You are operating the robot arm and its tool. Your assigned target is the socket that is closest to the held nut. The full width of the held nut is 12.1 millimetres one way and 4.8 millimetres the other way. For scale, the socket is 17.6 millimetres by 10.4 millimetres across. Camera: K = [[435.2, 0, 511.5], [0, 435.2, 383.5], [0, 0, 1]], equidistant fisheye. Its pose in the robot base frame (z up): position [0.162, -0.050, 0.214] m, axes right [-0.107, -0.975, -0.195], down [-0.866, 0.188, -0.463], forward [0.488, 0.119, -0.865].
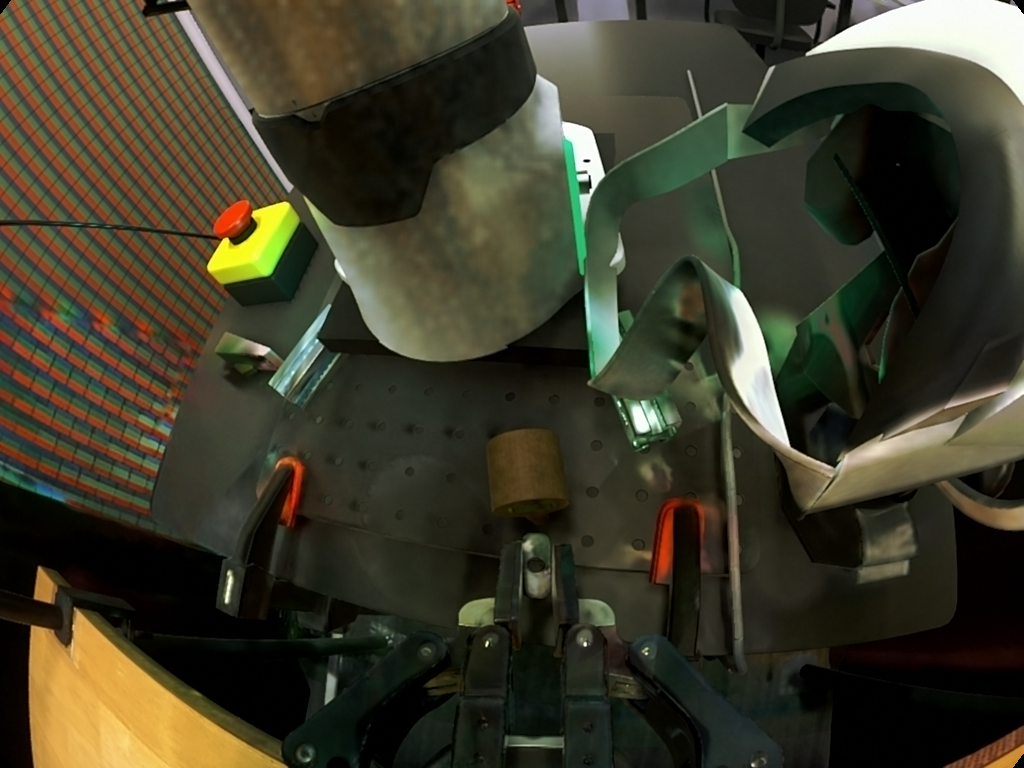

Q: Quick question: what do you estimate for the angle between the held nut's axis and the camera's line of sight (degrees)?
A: 83°

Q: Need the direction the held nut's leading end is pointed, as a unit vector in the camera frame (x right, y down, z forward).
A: [-0.01, -0.89, 0.45]

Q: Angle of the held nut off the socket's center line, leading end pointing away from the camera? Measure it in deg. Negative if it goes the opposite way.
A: -2

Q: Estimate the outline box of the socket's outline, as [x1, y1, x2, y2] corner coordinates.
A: [507, 502, 553, 513]

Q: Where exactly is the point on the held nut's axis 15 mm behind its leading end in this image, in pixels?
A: (536, 570)

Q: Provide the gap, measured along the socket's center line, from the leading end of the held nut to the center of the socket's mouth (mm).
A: 11.3 mm

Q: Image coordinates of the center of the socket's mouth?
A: (531, 508)

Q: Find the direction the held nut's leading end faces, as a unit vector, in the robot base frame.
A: [0.99, -0.10, 0.02]

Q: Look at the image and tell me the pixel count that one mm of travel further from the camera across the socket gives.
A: 0.5

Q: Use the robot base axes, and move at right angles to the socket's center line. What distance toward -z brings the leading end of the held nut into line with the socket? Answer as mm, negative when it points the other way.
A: 3.6

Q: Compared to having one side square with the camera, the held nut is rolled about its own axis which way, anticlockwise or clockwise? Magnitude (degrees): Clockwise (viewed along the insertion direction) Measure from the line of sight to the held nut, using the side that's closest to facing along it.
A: clockwise, 2°

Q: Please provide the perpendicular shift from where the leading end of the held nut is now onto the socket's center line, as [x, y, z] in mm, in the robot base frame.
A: [0.0, 0.9, -3.6]

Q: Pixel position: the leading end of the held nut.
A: (535, 533)

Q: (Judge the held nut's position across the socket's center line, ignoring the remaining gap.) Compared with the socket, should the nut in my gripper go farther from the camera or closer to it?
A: It should go farther from the camera.

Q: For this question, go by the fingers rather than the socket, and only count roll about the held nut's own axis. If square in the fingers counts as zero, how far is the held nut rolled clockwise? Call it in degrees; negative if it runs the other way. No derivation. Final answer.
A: 1

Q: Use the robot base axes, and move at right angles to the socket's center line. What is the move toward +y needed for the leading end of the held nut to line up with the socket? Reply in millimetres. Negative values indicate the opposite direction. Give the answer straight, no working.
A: 0.9

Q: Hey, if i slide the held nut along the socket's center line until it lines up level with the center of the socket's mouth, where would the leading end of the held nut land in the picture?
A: (532, 506)

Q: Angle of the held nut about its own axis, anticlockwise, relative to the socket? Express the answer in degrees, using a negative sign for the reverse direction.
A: -9

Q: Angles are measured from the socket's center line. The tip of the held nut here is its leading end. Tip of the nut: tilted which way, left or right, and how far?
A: 6° to the right
